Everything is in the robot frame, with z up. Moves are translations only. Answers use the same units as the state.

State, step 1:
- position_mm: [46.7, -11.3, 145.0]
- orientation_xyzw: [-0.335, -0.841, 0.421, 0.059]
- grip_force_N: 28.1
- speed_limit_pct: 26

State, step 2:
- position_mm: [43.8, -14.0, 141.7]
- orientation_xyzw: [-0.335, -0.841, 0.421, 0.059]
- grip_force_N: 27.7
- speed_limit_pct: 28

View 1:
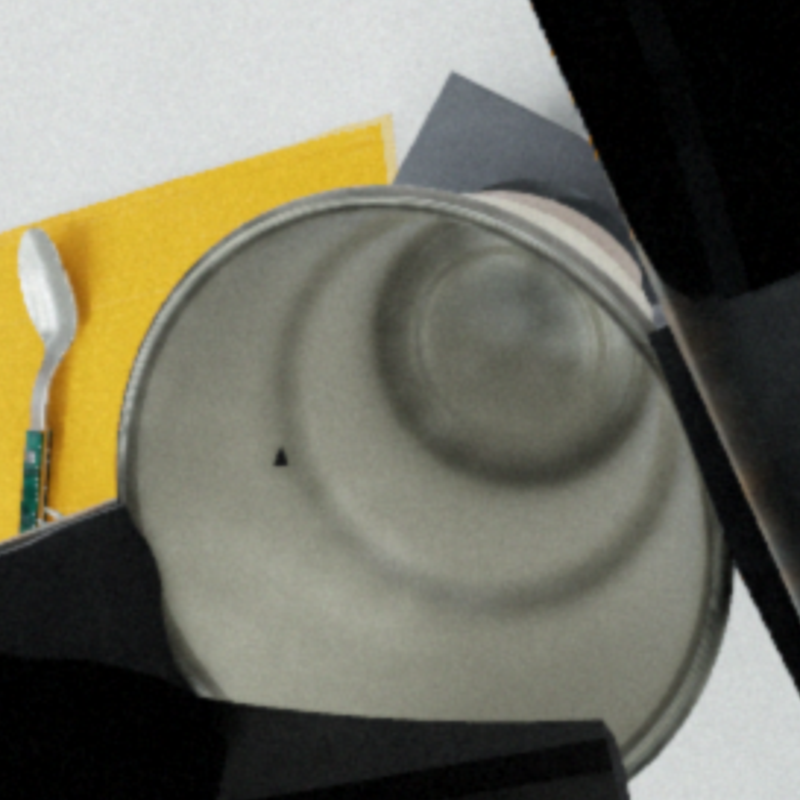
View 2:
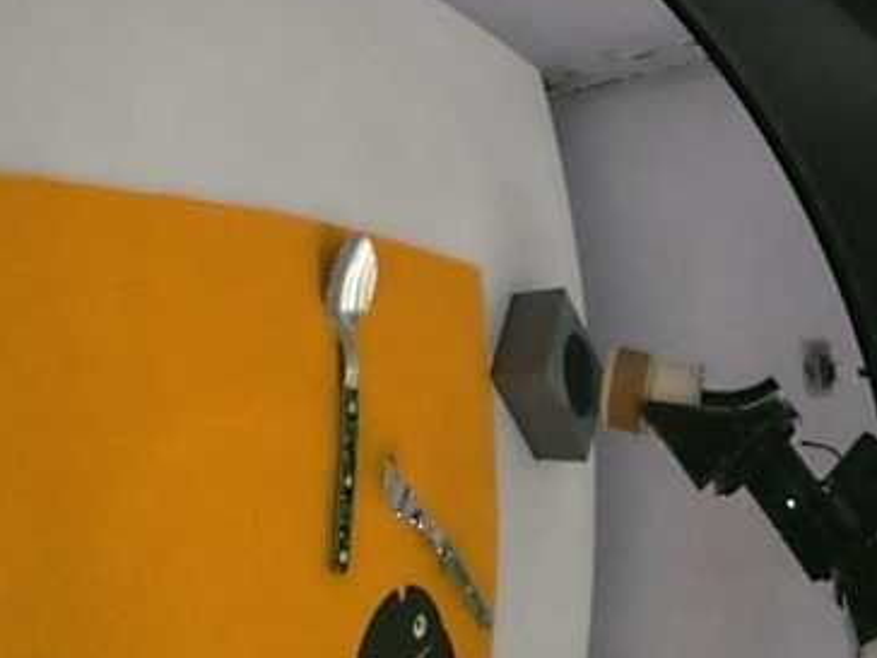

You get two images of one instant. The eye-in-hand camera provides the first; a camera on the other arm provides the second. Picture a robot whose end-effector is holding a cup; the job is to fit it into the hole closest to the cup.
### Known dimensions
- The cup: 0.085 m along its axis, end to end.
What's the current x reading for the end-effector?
43.8
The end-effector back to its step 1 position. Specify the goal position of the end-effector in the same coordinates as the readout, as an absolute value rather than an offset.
[46.7, -11.3, 145.0]
